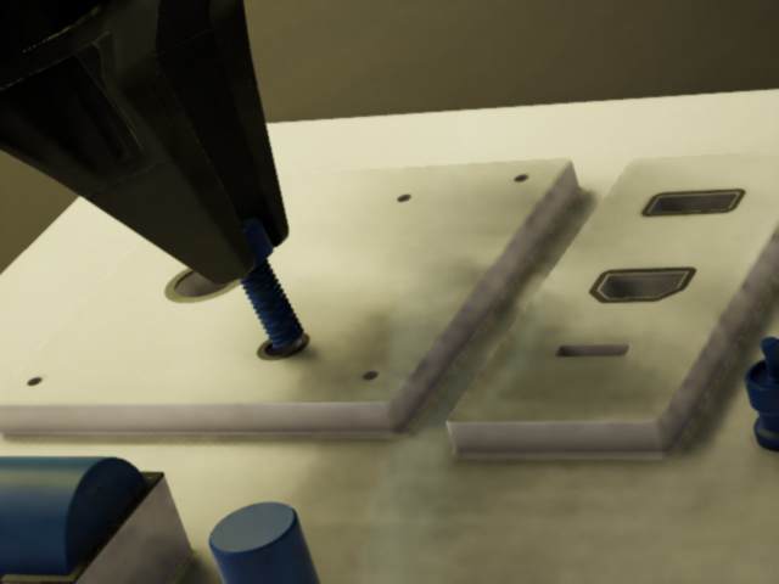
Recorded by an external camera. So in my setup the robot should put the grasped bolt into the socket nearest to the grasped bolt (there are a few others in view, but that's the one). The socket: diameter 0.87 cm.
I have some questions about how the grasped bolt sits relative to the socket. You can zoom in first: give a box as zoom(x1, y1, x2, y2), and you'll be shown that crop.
zoom(220, 250, 350, 380)
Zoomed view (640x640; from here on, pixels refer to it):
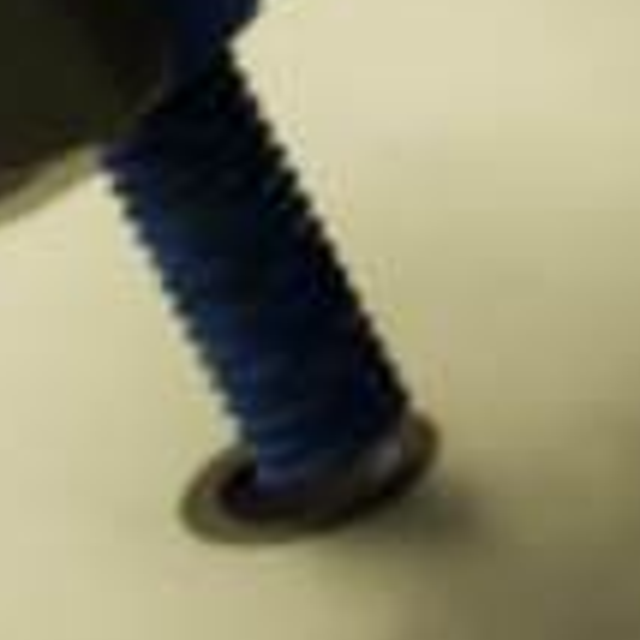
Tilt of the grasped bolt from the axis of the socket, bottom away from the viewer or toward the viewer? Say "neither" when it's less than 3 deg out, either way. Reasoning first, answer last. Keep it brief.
If it were straight, the grasped bolt would be seen about 64° from end-on
It's seen about 75° from end-on
Its tail end leans 75 - 64 = 11° away from the viewer, so its bottom points toward the viewer
Answer: Toward
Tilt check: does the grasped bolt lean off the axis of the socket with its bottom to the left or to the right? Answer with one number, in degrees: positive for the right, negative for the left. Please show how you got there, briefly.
Bottom at [338, 444]
10 mm back along its center line: [242, 257]
If it were straight, that would be at [275, 259]
The difference has a component of 31.6 px to the left
At about 21.84 px/mm, that's 31.6 / 21.84 = 1.4 mm
Its tail end leans asin(1.4 / 10) = 8° that way, so its bottom points to the right
Answer: 8
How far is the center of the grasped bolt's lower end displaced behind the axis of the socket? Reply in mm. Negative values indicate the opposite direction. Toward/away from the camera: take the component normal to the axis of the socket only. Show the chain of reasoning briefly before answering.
Bottom at [338, 444], socket at [309, 474]
Gap along the axis ≈ 2.8 mm
Pushed straight in, it lands at [355, 496]
Its miss has a component of 36.1 px toward the viewer
Scale that way ≈ 9.6 px/mm
Offset = 36.1 / 9.6 = 3.8 mm
Answer: -3.8
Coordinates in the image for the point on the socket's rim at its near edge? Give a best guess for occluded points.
[322, 514]
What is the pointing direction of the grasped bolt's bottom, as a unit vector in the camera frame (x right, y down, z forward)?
[0.43, 0.86, 0.27]
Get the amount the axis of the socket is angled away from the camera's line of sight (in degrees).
64 deg
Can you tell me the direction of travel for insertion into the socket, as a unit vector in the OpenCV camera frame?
[0.27, 0.86, 0.44]
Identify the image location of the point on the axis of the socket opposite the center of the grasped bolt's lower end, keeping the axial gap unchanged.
[291, 422]
